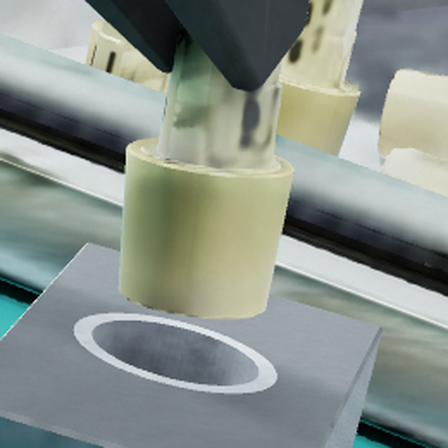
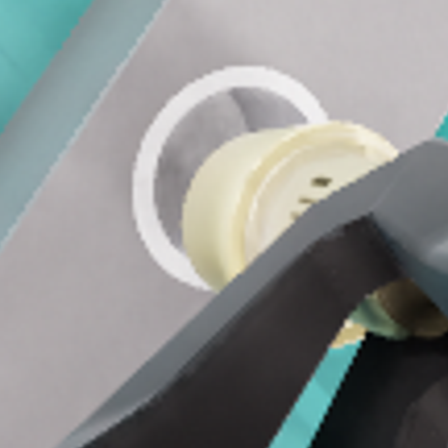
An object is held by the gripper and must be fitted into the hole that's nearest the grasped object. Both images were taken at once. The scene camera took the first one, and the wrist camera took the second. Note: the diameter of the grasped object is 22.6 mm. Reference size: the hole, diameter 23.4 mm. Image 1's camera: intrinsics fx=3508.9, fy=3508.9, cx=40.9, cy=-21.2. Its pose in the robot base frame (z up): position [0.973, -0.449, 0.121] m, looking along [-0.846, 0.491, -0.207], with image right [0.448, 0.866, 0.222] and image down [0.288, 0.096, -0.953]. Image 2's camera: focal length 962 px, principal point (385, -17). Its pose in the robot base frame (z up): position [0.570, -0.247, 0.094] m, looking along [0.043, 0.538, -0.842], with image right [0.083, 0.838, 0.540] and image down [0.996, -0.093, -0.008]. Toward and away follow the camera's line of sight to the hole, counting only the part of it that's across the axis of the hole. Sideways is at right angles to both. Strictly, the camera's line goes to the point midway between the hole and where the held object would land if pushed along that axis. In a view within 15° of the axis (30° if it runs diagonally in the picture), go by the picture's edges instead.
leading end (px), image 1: (191, 300)
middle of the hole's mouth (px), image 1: (175, 352)
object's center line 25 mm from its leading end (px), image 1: (216, 115)
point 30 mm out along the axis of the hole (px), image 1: (227, 140)
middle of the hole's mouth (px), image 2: (241, 177)
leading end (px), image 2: (261, 215)
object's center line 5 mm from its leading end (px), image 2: (277, 220)
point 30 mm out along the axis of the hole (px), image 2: (363, 225)
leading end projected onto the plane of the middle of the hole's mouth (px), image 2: (233, 202)
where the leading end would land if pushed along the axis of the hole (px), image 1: (177, 360)
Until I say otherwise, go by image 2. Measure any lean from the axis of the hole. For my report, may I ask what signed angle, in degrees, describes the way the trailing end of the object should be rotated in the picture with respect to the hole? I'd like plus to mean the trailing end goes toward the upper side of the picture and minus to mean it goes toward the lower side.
-4°
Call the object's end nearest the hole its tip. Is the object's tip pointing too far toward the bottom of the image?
Yes
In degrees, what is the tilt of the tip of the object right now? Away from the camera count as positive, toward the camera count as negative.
+6°
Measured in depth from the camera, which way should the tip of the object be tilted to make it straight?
Toward the camera
